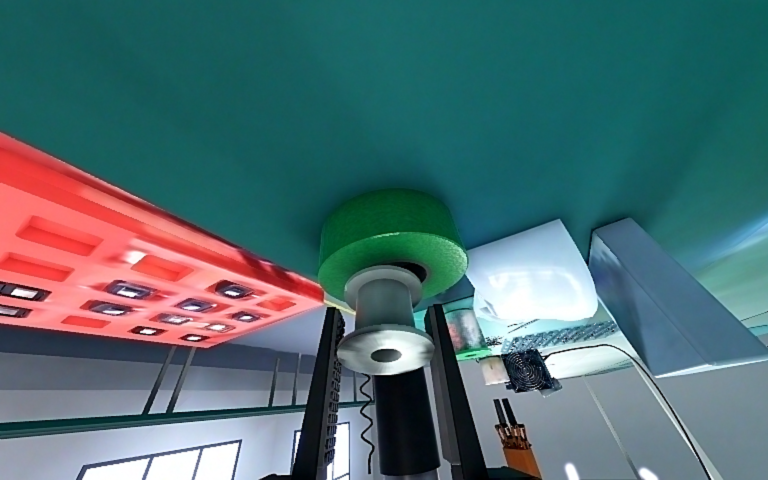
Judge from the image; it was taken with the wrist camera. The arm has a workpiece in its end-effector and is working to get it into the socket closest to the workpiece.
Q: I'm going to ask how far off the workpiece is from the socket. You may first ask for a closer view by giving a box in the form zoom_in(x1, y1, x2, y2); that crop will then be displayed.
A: zoom_in(200, 160, 450, 410)
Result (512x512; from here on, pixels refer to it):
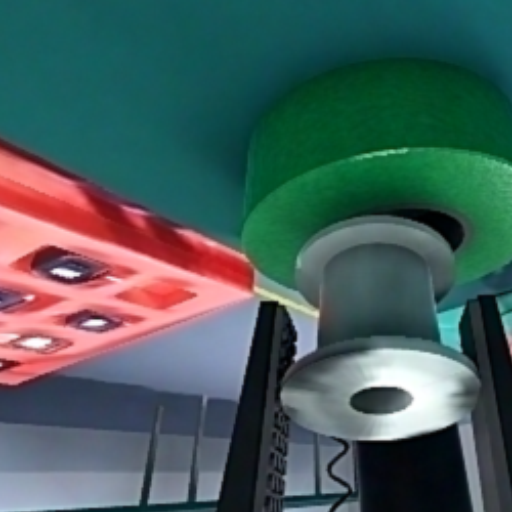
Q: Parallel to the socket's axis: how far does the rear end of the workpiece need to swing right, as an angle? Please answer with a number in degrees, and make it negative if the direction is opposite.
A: 2
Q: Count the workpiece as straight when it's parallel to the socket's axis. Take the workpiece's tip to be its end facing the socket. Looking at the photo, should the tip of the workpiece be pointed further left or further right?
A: It should be pointed further left.
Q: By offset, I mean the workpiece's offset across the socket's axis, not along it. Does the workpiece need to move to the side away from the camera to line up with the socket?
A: Yes
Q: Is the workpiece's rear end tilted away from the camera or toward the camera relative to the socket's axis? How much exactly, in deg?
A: toward, 14 deg
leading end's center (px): (375, 270)
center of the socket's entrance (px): (397, 244)
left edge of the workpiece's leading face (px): (297, 277)
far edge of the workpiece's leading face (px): (381, 315)
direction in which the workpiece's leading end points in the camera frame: [-0.04, -0.63, 0.77]
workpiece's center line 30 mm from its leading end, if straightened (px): (386, 372)
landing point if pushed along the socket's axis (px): (370, 216)
